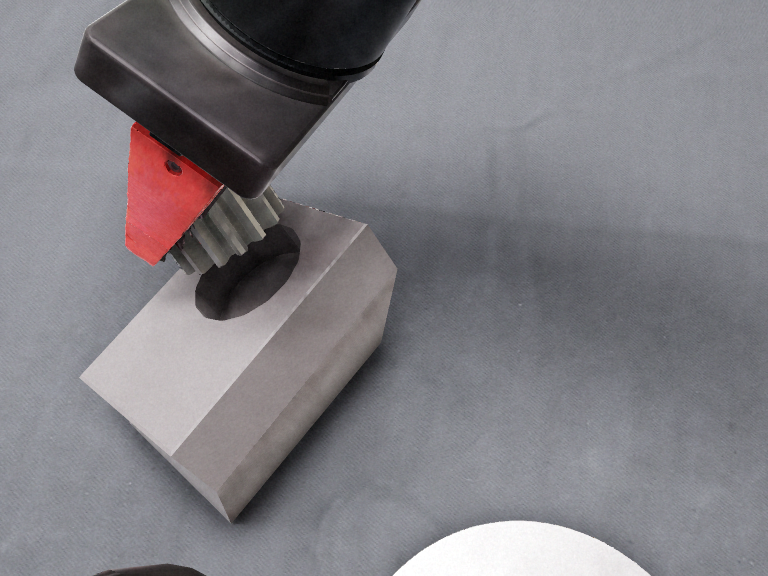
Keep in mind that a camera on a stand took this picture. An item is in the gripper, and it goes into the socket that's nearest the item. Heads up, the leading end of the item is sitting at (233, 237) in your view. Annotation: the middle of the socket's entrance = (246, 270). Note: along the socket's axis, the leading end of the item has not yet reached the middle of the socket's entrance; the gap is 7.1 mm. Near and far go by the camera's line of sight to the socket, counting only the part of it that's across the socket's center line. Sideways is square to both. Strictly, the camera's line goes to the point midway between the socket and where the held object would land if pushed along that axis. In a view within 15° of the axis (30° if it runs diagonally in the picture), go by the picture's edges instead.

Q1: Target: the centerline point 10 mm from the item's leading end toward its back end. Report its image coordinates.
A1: (216, 214)
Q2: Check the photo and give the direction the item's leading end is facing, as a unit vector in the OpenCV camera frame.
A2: [0.47, 0.75, 0.46]
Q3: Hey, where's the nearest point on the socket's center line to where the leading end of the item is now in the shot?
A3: (235, 257)
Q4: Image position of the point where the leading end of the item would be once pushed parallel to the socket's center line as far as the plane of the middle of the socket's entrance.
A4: (244, 250)
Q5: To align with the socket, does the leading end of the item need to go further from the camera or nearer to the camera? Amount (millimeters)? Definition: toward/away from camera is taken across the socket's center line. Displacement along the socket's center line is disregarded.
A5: nearer, 11.0 mm
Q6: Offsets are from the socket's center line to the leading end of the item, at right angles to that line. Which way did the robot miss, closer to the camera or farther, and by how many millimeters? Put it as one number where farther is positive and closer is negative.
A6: +11.0 mm
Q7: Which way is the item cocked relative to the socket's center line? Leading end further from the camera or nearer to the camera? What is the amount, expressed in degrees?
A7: nearer, 13°
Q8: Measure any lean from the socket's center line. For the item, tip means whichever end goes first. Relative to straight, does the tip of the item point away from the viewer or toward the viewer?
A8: toward
